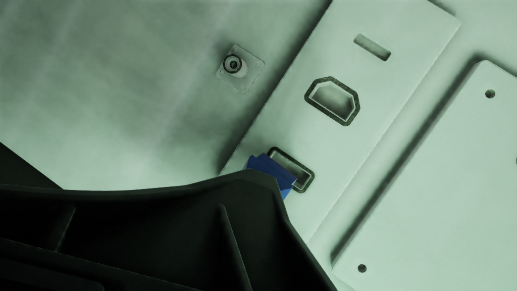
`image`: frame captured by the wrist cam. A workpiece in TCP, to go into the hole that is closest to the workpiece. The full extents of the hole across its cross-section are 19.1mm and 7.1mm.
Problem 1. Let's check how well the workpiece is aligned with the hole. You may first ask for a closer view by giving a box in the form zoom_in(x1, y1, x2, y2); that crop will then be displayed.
zoom_in(220, 130, 320, 230)
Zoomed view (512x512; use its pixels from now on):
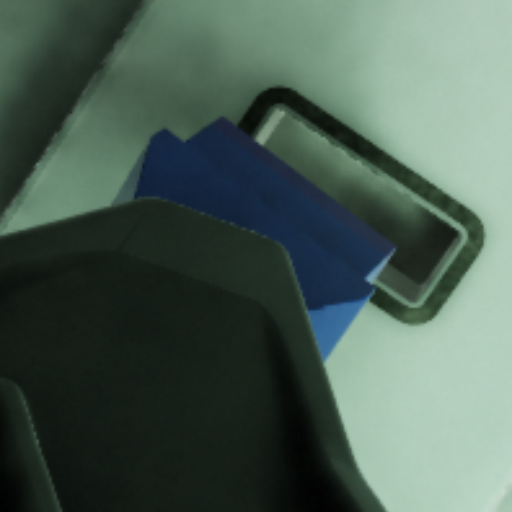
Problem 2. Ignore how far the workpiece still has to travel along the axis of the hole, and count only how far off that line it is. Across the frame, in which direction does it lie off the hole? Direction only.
left
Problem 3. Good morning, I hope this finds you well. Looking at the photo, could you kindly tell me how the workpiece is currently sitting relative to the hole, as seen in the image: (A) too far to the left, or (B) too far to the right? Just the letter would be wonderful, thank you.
A
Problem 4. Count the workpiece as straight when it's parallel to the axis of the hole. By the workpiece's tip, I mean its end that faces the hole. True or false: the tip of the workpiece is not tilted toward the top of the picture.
False
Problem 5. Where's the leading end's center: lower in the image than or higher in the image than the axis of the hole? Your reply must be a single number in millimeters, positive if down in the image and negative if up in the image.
-0.5
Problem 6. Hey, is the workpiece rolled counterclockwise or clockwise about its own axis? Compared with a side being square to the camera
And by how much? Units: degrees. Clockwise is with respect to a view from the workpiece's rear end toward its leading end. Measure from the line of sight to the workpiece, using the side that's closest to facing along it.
Counterclockwise, 16°
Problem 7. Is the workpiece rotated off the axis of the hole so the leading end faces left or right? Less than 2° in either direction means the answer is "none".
Right
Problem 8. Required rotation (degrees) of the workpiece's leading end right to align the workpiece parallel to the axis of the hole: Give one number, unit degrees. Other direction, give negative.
-18
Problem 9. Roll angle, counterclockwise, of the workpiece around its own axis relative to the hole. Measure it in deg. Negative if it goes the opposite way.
-1
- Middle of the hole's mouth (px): (345, 205)
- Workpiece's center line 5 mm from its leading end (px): (264, 230)
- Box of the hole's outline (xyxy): [232, 110, 459, 301]
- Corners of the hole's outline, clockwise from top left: (276, 110), (459, 234), (414, 301), (232, 177)
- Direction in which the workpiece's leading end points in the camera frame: [0.45, -0.29, 0.84]
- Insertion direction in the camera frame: [0.17, -0.04, 0.99]
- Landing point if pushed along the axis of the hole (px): (301, 199)
